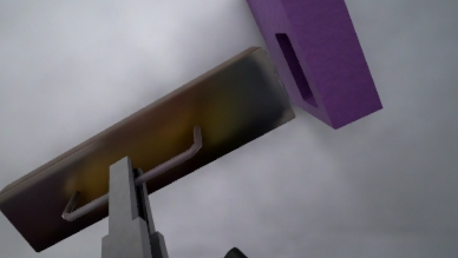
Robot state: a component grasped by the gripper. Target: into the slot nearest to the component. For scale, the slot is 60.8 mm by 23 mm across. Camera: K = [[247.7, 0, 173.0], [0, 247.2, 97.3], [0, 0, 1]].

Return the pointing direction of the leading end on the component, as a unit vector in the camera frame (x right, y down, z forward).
[0.87, -0.49, -0.10]
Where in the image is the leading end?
(275, 80)
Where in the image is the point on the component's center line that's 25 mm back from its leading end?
(244, 97)
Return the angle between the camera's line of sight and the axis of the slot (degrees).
72
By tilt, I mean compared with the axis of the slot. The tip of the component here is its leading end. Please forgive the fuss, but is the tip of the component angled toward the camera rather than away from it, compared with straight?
No
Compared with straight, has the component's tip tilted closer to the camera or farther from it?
Farther from the camera.
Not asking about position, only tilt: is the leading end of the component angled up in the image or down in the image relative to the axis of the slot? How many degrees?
2° up
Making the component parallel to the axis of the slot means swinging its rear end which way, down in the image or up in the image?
Up
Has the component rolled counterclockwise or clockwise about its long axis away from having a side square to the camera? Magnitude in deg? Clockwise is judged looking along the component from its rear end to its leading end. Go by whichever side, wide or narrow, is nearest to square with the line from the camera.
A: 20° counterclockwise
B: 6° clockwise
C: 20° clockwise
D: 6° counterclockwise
C
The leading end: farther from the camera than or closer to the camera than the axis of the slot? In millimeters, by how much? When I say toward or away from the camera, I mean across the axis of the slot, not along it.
Unclear from this view: somewhere between 14.0 mm closer and 3.0 mm closer. A closer look or another angle would help.
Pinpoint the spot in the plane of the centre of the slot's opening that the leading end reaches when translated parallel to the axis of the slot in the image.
(298, 68)
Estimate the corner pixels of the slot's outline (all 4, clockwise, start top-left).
(274, 33), (286, 33), (319, 109), (303, 101)
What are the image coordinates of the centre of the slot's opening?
(296, 70)
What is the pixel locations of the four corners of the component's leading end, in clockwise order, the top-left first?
(253, 45), (263, 45), (297, 117), (285, 109)
